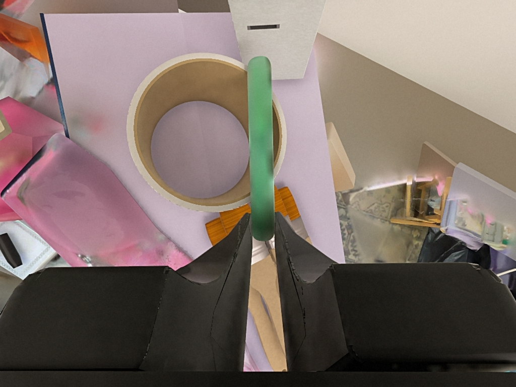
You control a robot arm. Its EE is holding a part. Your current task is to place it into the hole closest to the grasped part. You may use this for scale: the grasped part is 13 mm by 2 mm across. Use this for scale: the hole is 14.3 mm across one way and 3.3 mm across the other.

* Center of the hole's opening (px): (263, 27)
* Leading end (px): (258, 57)
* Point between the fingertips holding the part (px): (261, 209)
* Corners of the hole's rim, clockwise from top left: (249, 26), (276, 24), (276, 28), (250, 29)
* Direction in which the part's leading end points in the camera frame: [-0.02, -1.00, -0.03]
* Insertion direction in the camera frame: [-0.03, -1.00, -0.03]
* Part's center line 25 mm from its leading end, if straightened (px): (260, 103)
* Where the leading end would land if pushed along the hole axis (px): (258, 27)

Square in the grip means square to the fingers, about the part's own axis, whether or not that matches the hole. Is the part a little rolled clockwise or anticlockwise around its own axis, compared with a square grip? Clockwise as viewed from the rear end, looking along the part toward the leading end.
Anticlockwise

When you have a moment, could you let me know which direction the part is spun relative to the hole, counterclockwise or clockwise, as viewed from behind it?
Counterclockwise

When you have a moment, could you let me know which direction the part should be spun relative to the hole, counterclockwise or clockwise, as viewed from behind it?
Clockwise

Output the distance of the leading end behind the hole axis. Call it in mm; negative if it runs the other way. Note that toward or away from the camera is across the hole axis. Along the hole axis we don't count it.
-0.4
